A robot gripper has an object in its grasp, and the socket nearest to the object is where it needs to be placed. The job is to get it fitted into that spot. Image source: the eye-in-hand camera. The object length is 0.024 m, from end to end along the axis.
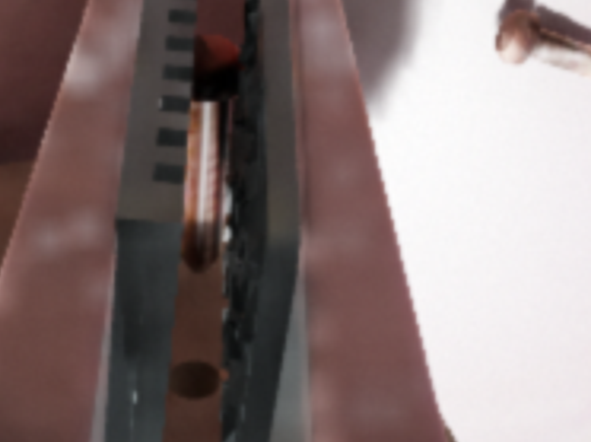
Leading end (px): [199, 266]
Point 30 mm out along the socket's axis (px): [205, 133]
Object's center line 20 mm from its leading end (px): [206, 91]
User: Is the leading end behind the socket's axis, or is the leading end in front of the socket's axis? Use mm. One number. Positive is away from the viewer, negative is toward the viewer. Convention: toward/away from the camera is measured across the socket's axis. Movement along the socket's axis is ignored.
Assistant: 1.9
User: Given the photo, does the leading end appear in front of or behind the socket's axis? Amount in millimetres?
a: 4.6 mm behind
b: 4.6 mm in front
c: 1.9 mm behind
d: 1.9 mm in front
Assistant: c
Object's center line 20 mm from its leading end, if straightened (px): [207, 88]
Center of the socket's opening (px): [194, 379]
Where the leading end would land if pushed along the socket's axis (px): [194, 366]
